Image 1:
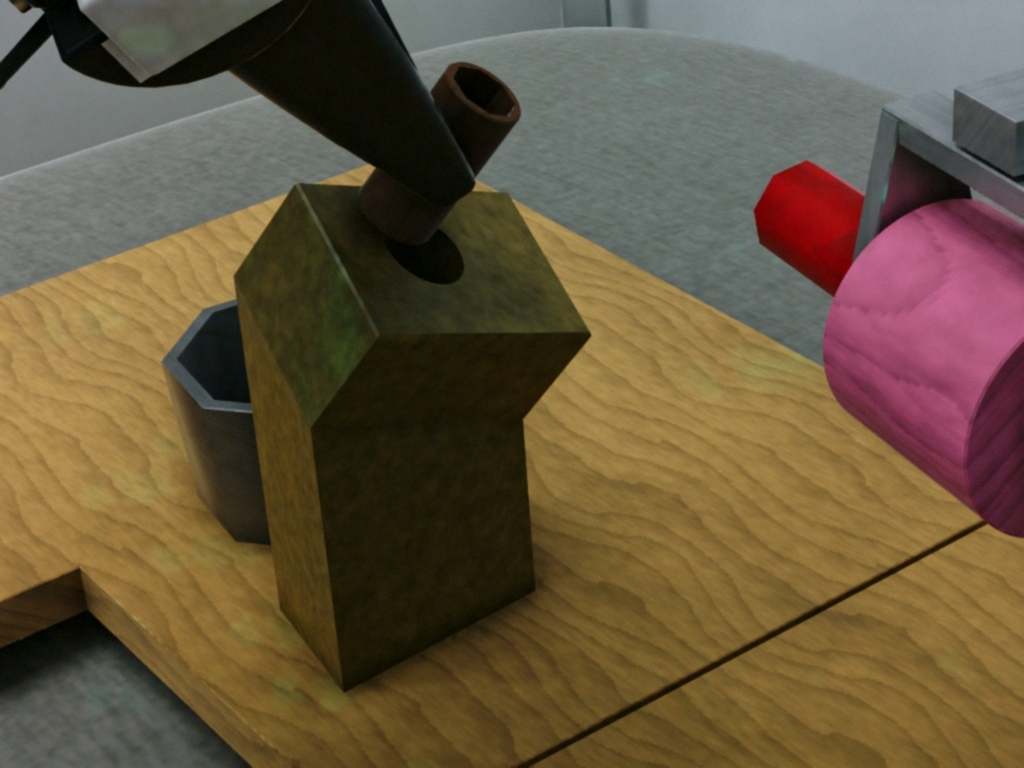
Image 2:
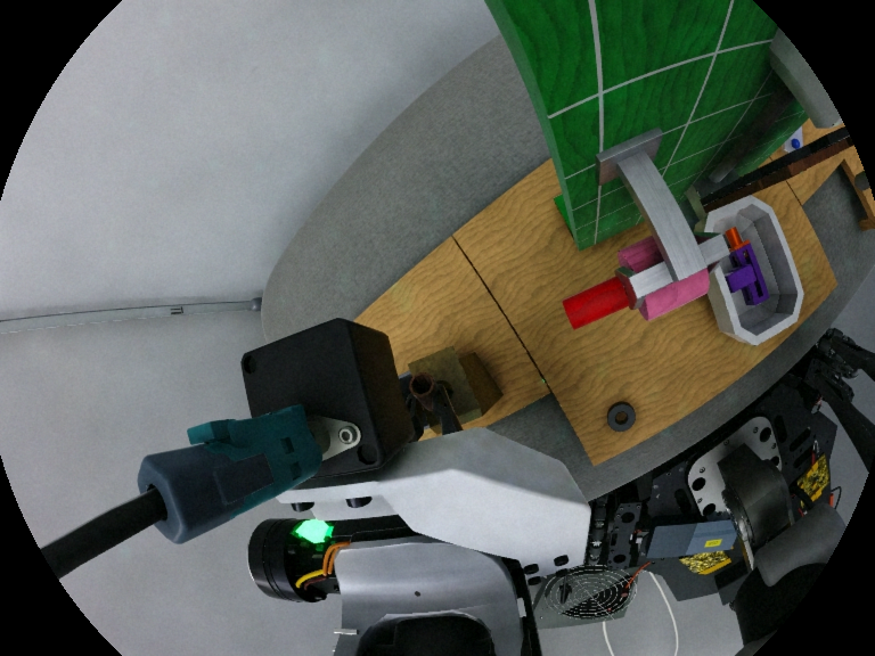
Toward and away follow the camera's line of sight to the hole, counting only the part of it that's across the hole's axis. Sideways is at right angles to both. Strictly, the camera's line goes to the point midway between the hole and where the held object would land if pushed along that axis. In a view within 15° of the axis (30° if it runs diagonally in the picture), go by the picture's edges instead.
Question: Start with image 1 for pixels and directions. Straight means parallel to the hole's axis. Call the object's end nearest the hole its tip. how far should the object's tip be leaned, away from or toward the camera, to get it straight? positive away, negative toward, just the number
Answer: +4°
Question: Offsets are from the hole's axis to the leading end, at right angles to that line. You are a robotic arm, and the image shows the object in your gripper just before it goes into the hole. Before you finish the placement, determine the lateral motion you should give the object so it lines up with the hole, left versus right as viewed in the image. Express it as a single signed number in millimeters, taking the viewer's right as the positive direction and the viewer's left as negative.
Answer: +7.7 mm
